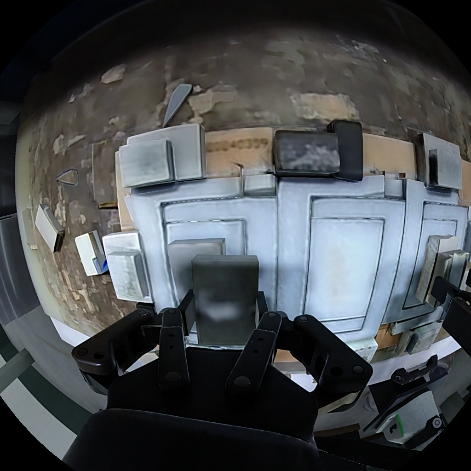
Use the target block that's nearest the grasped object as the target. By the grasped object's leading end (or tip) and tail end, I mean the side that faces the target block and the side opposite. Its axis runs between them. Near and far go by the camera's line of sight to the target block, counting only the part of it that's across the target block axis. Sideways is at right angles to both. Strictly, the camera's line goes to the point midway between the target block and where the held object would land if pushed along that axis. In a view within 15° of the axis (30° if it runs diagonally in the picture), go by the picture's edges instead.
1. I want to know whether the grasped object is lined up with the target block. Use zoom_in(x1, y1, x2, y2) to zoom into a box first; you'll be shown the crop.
zoom_in(140, 180, 350, 390)
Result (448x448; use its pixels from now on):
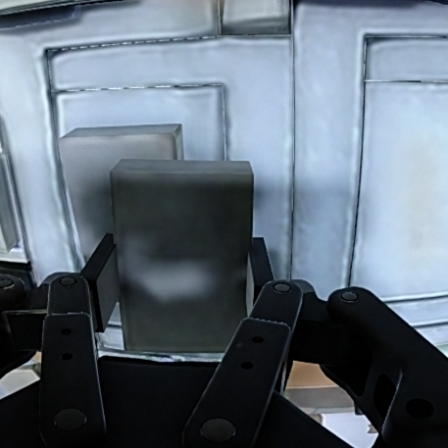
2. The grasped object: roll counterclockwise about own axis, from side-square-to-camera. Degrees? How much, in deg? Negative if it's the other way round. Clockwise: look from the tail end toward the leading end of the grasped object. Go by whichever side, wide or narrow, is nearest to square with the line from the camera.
9
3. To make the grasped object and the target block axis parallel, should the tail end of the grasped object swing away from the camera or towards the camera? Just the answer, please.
away
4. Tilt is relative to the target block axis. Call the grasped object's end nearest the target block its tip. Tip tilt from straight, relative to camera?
7° away from the camera.
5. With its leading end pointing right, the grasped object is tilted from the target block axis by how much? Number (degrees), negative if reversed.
-3
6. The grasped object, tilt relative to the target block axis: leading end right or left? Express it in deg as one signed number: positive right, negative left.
-3
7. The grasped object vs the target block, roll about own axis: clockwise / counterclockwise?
clockwise
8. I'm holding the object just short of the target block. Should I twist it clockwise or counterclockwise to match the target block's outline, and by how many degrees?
Counterclockwise, 3 degrees.
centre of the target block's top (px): (124, 225)
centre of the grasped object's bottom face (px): (186, 252)
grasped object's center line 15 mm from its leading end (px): (183, 270)
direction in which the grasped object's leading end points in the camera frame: [0.03, -0.15, 0.99]
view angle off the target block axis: 34°
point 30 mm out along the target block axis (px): (101, 261)
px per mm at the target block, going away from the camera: 1.9
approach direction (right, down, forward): [0.13, -0.24, 0.96]
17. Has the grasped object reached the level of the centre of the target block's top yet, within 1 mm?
no
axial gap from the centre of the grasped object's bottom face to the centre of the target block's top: 11.7 mm
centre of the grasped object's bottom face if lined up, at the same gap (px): (116, 238)
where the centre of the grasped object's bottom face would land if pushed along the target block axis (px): (190, 238)
